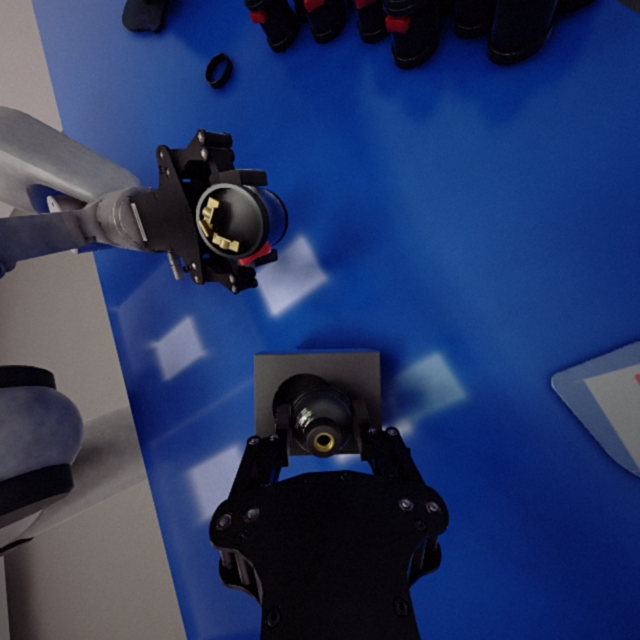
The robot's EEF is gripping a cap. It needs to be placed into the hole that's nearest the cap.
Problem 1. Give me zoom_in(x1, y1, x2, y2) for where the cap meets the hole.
zoom_in(230, 340, 380, 490)
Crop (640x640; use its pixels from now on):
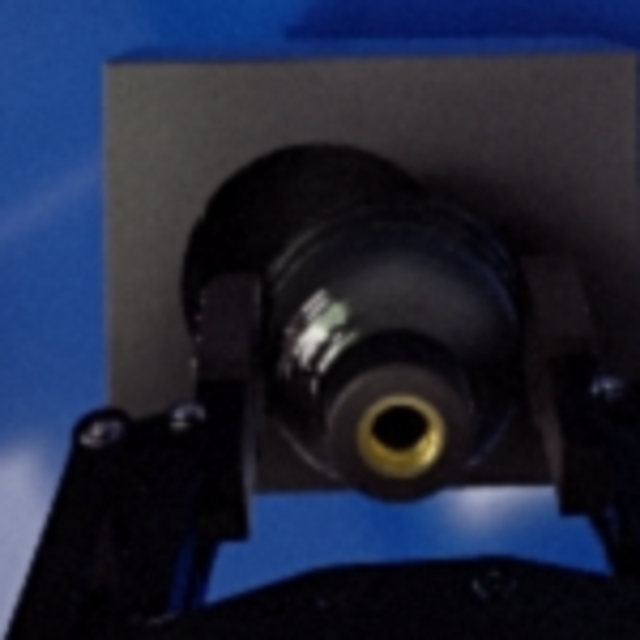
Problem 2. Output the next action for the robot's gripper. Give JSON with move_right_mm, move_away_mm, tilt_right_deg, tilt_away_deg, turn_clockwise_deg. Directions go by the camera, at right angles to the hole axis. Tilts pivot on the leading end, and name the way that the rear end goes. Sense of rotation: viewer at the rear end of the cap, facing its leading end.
{"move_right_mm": -11.1, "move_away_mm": -4.1, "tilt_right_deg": -1, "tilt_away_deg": -9, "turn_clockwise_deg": 0}
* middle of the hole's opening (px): (320, 283)
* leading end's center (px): (390, 318)
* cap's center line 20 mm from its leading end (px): (396, 388)
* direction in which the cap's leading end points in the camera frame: [-0.04, -0.12, 0.99]
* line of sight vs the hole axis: 16°
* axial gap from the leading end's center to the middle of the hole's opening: 4 mm
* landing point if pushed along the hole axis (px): (389, 309)
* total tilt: 9°
